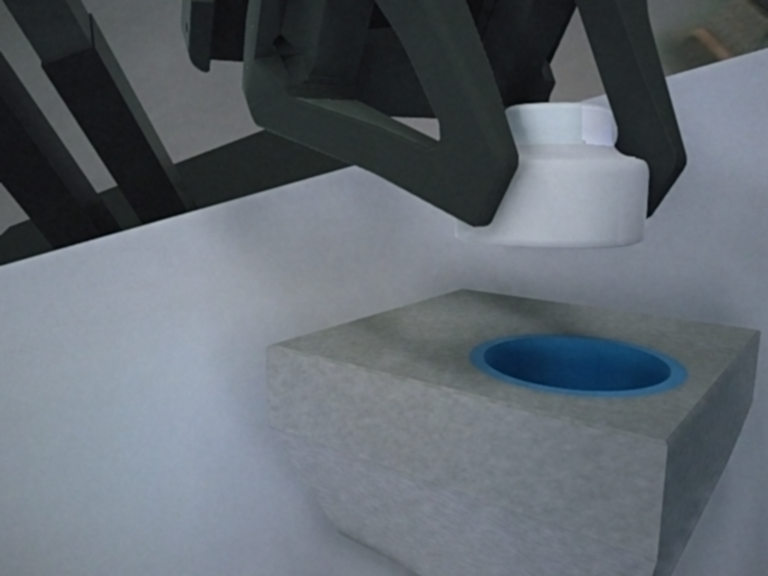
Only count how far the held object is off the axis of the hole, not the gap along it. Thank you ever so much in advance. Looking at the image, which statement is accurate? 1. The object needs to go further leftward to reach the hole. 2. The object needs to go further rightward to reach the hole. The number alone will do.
2
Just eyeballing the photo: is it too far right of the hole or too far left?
It's too far left.
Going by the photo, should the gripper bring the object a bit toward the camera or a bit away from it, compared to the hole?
A bit away from the camera, 7 mm.
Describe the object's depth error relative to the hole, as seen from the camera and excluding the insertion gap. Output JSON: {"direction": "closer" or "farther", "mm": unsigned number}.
{"direction": "closer", "mm": 7}
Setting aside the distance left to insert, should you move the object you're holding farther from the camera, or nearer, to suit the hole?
Farther
